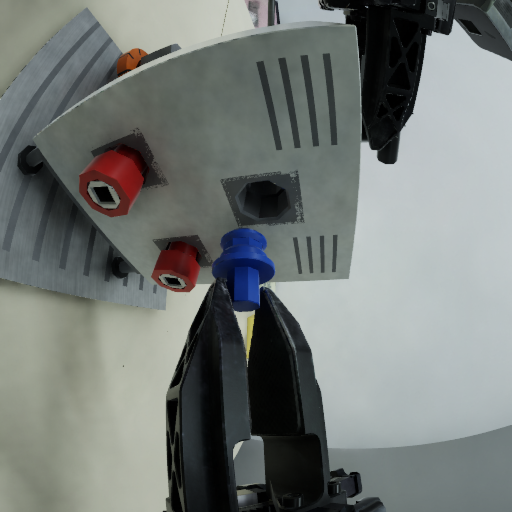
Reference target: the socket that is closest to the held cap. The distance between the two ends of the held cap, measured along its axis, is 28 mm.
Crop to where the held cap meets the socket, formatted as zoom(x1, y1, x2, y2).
zoom(170, 160, 360, 350)
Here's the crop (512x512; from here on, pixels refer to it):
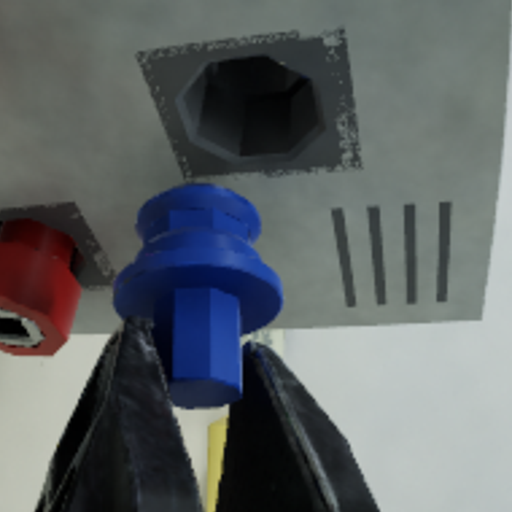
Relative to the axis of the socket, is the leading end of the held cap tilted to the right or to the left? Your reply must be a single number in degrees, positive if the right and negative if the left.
-7
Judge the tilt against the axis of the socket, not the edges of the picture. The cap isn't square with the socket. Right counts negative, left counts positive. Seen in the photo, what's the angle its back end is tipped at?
-7°
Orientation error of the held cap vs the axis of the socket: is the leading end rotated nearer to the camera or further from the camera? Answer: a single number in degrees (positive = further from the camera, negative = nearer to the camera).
-4
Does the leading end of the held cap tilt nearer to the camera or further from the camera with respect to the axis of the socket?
Nearer
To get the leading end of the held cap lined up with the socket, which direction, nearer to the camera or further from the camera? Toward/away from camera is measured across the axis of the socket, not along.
Nearer
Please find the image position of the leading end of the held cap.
(198, 212)
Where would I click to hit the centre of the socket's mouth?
(251, 111)
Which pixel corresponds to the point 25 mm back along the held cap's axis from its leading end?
(197, 373)
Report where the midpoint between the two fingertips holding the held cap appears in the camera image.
(183, 335)
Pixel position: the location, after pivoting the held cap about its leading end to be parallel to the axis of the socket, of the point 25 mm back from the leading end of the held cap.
(173, 365)
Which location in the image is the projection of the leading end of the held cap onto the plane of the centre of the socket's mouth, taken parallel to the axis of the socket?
(207, 159)
